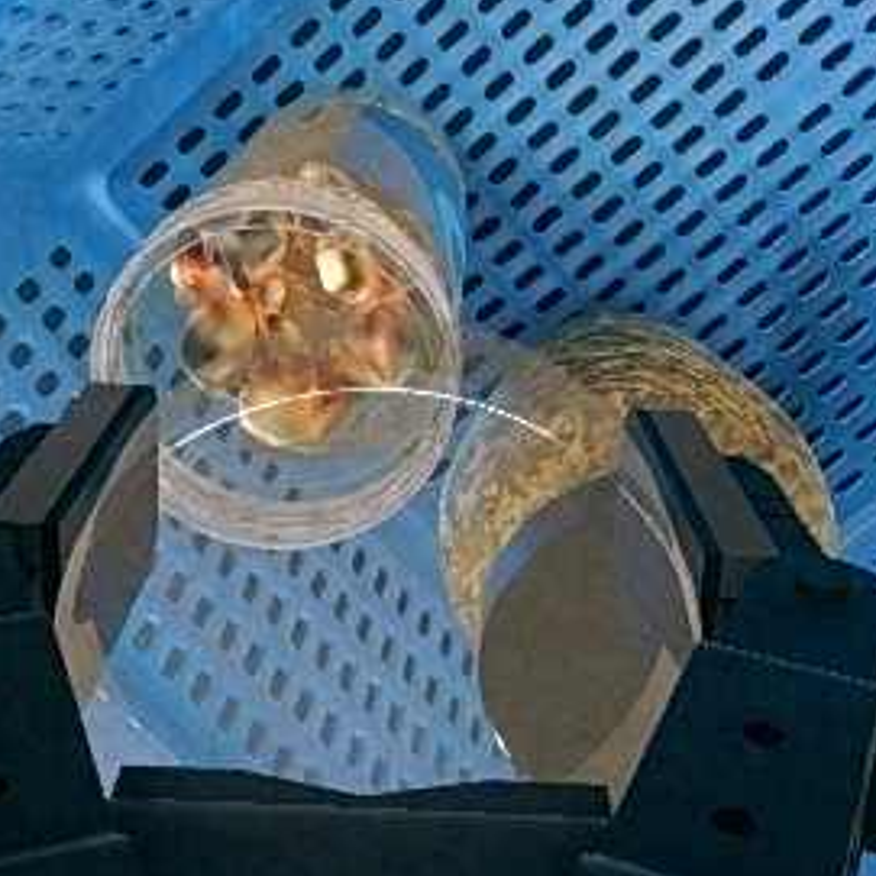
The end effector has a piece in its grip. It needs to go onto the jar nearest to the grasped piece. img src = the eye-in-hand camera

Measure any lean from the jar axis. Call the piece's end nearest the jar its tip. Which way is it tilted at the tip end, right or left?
left
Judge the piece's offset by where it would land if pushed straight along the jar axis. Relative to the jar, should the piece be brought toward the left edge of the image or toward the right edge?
It should be brought toward the left edge.
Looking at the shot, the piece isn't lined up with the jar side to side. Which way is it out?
Right
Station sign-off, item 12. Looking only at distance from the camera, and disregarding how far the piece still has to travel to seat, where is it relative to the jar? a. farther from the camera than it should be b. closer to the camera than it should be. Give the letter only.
b
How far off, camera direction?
15 mm too close to the camera.
